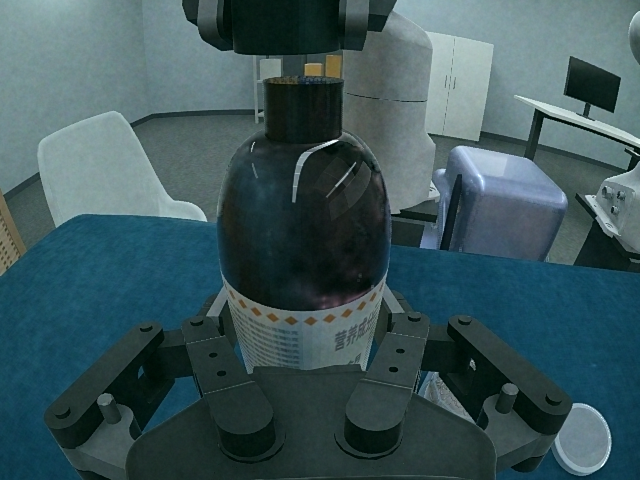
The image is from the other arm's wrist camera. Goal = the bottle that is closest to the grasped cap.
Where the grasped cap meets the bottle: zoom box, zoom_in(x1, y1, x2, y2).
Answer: zoom_in(160, 0, 370, 210)
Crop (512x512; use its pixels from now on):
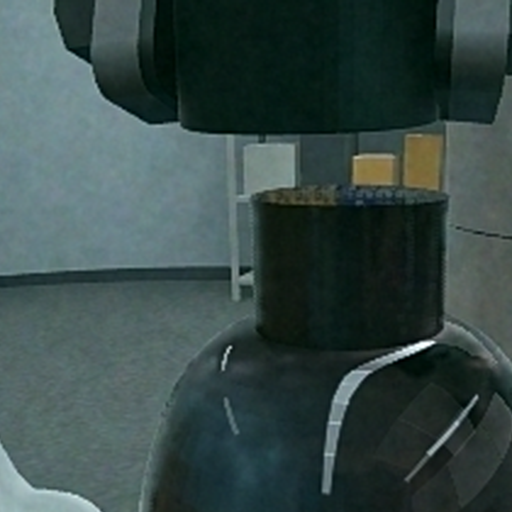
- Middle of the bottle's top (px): (349, 192)
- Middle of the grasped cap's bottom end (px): (309, 116)
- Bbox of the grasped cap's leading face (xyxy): [179, 102, 438, 135]
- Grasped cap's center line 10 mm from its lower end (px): (308, 29)
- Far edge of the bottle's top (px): (347, 184)
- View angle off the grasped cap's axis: 83 degrees
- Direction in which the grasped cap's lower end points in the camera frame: [-0.02, 0.74, 0.67]
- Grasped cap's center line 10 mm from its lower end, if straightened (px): (309, 29)
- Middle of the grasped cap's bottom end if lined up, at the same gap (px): (350, 116)
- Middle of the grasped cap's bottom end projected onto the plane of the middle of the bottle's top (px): (309, 199)
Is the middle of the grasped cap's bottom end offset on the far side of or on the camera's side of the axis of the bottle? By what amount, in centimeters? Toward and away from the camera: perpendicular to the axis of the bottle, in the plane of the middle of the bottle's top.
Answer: Can't tell exactly from this view: probably between 1.30 cm to the camera's side and 0.00 cm. I'd look again from closer, or from another side.
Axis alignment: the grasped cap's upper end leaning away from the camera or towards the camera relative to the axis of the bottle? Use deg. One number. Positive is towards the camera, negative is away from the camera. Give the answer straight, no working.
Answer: 7
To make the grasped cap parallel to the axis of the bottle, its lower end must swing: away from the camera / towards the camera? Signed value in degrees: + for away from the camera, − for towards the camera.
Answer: -7
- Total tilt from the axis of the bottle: 7 degrees
